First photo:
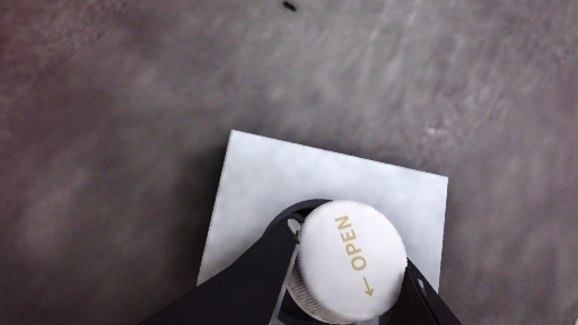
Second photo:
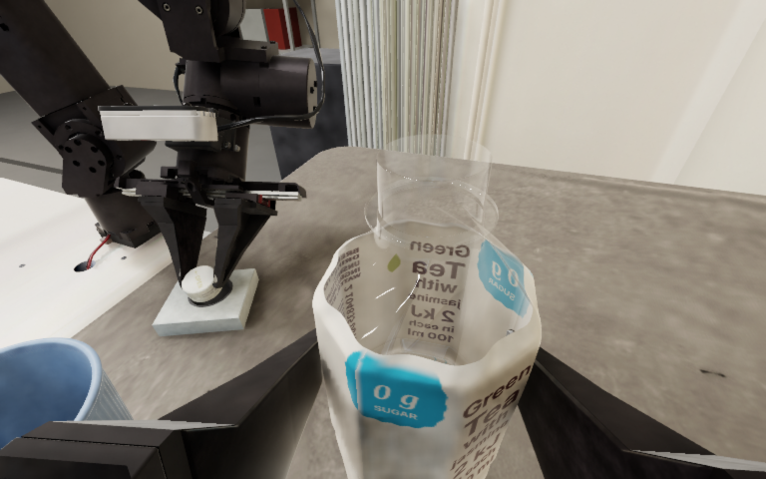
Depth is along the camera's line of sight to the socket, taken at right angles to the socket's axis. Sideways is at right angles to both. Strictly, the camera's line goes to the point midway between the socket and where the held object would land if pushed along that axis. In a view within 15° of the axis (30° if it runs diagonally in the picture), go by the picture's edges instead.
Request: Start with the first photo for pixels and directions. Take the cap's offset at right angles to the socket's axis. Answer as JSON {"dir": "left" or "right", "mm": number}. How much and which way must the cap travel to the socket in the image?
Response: {"dir": "left", "mm": 2.3}
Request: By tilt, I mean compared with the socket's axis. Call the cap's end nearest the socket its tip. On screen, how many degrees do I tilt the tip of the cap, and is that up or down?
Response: 13°, up
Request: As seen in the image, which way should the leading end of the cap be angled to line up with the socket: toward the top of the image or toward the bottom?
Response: top
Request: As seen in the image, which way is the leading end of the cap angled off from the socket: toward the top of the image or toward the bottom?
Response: bottom
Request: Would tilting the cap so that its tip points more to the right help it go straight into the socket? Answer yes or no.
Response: yes
